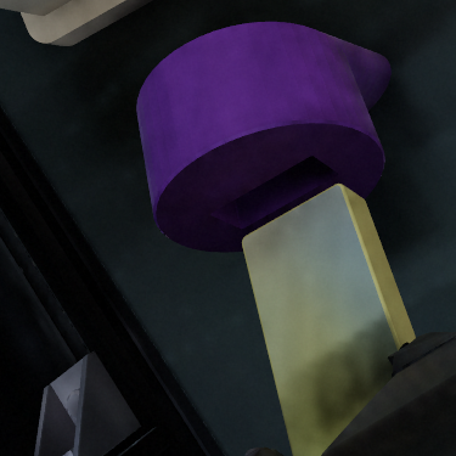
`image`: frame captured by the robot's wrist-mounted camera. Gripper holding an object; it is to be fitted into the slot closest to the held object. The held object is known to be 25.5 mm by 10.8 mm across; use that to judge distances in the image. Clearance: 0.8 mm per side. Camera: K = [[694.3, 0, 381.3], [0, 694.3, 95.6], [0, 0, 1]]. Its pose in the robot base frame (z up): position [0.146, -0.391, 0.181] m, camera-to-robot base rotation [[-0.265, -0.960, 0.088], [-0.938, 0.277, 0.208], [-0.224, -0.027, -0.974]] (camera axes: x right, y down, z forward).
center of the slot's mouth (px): x=275, y=194
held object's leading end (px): x=302, y=216
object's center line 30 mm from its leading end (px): x=344, y=353
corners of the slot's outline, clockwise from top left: x=209, y=214, x=312, y=155, x=339, y=174, x=242, y=229
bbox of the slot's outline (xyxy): [209, 155, 339, 229]
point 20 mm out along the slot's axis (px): x=298, y=275
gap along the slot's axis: 0.009 m
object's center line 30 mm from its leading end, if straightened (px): x=343, y=354
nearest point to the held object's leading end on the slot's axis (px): x=285, y=229
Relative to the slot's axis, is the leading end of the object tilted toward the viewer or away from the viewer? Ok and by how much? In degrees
0°
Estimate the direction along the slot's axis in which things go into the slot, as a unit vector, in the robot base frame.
[0.87, 0.21, -0.45]
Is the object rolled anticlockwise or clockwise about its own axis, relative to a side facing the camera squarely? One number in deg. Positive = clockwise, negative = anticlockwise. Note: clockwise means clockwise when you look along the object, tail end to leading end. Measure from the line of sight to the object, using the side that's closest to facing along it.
-24
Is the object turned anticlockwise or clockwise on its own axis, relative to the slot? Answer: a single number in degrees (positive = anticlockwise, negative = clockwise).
0
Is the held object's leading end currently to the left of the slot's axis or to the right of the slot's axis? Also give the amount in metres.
right, 0.004 m
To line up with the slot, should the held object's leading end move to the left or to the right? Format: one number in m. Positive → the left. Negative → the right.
0.004
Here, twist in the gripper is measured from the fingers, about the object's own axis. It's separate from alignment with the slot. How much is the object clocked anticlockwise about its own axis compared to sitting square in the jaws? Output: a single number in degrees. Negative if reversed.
5
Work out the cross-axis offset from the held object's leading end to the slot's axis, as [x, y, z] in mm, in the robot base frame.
[-1.8, 5.0, -1.2]
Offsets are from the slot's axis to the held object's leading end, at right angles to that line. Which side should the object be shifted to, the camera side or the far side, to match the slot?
The far side, 3 mm.
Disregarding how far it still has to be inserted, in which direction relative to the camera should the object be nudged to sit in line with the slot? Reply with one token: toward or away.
away
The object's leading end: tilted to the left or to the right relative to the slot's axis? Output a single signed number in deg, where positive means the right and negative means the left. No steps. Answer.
0
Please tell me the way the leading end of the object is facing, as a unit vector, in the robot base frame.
[0.86, 0.21, -0.46]
